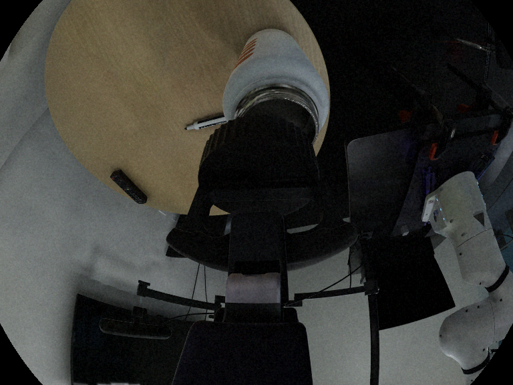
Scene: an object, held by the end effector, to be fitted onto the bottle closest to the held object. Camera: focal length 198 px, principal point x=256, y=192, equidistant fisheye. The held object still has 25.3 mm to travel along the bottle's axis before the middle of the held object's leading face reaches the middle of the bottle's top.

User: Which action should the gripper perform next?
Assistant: Shift the object 12.2 mm right and 2.9 mm toward the camera. Then slide it straight on.
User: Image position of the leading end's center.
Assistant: x=259, y=162
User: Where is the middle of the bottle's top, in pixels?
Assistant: x=277, y=133
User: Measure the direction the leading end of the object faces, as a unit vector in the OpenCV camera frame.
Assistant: [0.02, -0.80, 0.60]
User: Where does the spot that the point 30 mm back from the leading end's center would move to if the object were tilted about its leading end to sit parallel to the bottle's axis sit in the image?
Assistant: x=257, y=203
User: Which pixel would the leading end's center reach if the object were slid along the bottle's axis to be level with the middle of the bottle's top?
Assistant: x=260, y=137
